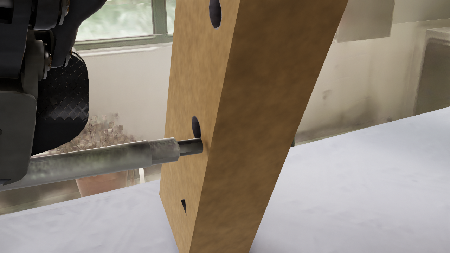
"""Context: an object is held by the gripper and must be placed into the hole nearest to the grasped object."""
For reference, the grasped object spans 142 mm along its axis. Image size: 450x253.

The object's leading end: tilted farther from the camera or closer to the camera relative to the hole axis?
farther
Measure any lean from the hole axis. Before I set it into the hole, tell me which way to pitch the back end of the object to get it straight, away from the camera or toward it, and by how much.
Away from the camera by 2.7°
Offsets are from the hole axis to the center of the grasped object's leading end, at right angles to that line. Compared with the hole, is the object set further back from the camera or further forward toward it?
Further forward
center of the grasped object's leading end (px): (200, 145)
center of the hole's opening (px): (196, 128)
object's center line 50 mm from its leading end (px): (64, 165)
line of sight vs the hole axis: 72.6°
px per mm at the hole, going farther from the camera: 0.7
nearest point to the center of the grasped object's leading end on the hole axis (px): (191, 129)
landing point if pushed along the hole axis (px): (205, 144)
